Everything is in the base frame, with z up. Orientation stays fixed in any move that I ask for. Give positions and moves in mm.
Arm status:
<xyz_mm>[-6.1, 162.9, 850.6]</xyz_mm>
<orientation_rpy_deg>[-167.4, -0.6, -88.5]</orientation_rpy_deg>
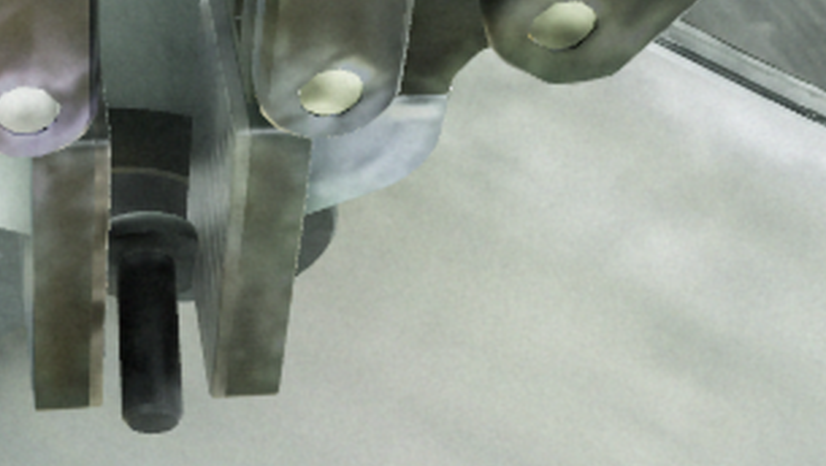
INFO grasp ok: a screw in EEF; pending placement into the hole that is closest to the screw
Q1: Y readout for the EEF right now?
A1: 162.9 mm

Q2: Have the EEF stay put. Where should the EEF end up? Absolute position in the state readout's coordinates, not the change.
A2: [-6.1, 162.9, 850.6]
